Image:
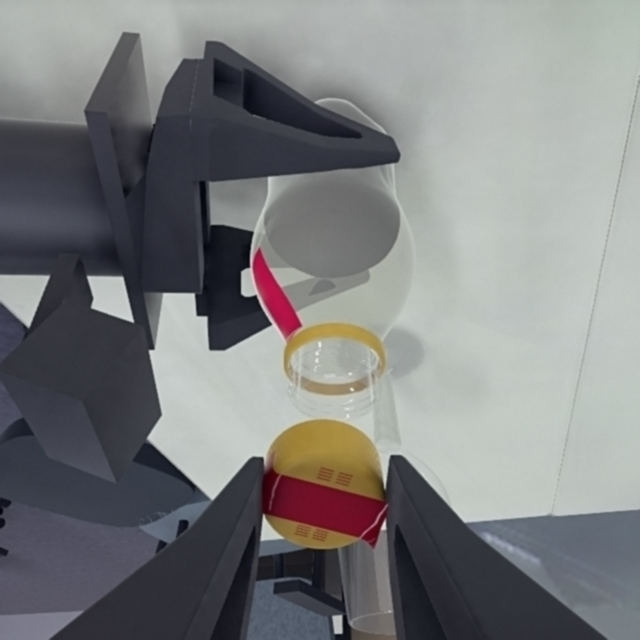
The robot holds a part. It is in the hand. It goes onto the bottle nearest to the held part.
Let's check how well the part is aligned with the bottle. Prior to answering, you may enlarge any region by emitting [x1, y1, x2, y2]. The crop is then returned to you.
[190, 360, 450, 620]
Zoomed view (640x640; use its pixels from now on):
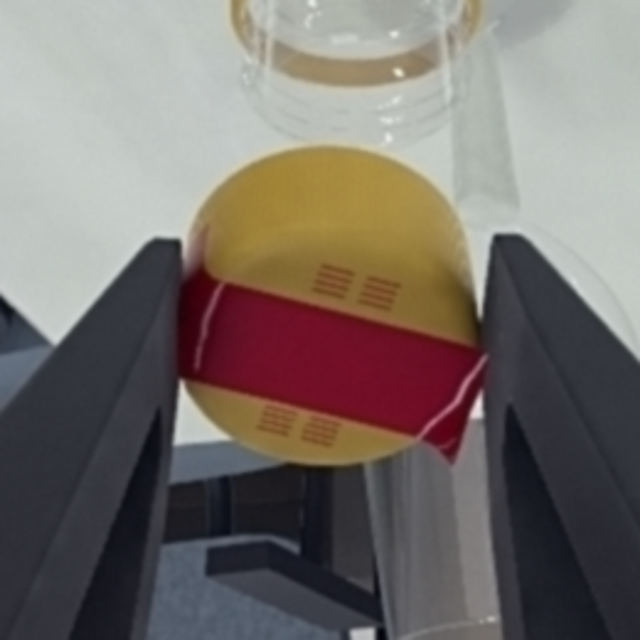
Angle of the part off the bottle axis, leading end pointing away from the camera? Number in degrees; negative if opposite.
25
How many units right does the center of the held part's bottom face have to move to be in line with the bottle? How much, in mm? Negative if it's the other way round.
3
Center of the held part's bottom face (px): [326, 266]
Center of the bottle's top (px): [357, 99]
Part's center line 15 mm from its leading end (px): [326, 375]
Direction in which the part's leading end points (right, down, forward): [0.01, -0.37, 0.93]
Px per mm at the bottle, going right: 8.6
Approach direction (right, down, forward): [0.02, -0.73, 0.68]
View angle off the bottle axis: 57°
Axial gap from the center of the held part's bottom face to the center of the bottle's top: 20 mm
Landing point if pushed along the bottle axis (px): [329, 100]
